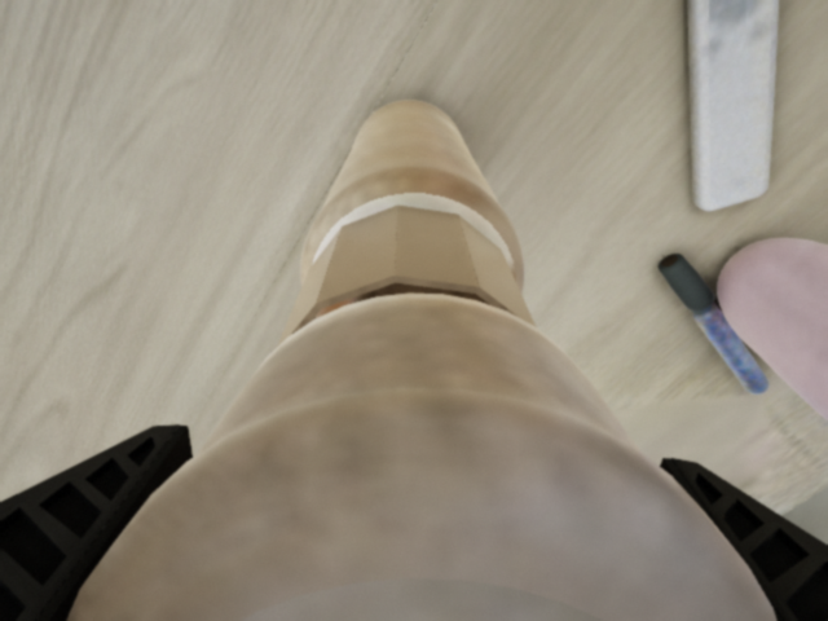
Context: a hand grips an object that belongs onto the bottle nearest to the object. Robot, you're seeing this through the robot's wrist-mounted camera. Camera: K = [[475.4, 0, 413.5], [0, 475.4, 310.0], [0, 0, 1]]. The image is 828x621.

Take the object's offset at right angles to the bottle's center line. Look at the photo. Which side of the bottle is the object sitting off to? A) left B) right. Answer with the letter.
B
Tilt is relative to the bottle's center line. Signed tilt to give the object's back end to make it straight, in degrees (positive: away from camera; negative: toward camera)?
+12.1°
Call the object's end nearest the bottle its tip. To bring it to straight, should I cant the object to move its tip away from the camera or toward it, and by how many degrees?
Tip toward the camera, 12.1°
